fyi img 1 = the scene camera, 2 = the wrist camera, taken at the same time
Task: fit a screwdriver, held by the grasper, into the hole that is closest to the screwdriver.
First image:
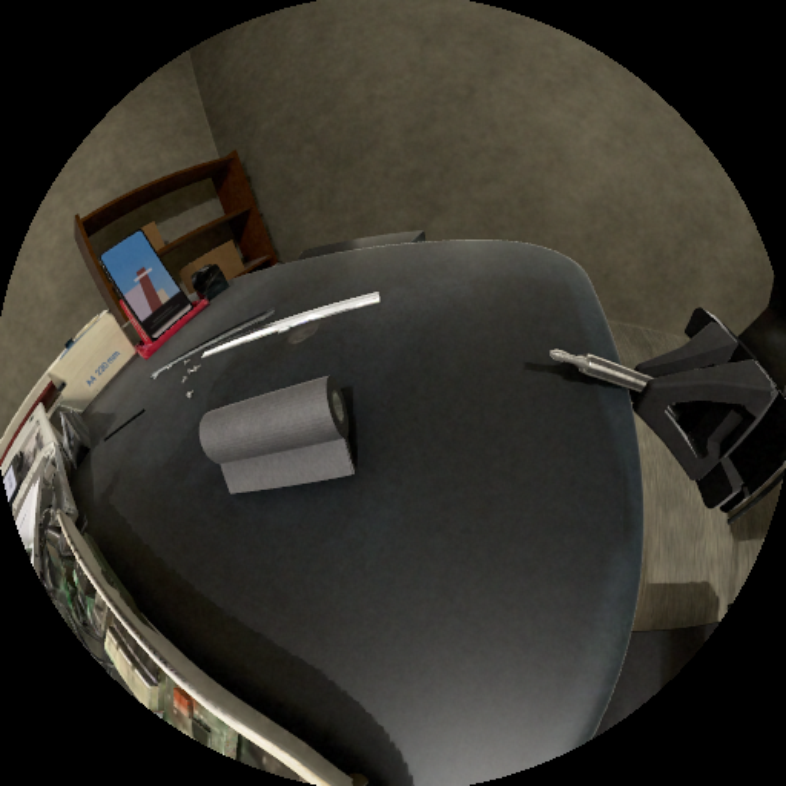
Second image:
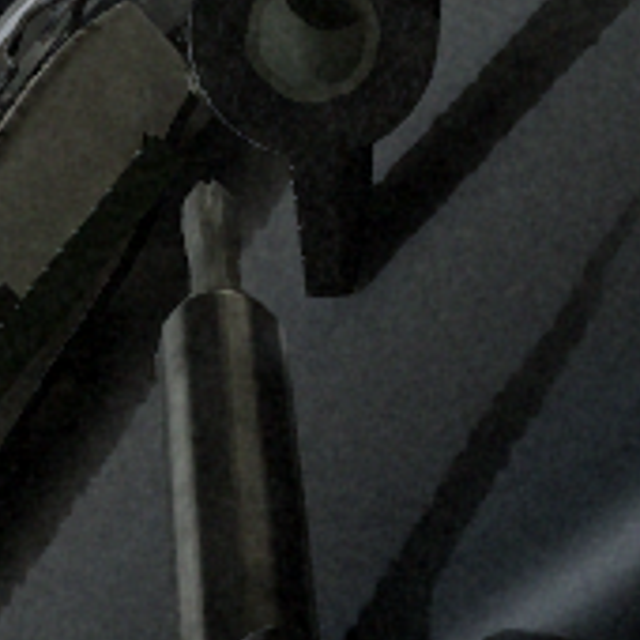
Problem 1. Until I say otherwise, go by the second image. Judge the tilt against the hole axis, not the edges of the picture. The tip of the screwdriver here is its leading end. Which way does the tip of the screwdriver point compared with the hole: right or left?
Left
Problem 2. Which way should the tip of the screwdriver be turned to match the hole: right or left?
Right
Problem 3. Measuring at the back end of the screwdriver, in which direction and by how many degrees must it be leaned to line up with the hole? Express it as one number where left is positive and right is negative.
+6°
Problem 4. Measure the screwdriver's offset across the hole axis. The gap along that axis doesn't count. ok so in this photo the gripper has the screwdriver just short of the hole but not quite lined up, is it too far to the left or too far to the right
too far to the left
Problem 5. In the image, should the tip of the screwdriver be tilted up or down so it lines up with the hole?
down
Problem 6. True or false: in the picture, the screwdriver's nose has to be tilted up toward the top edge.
False
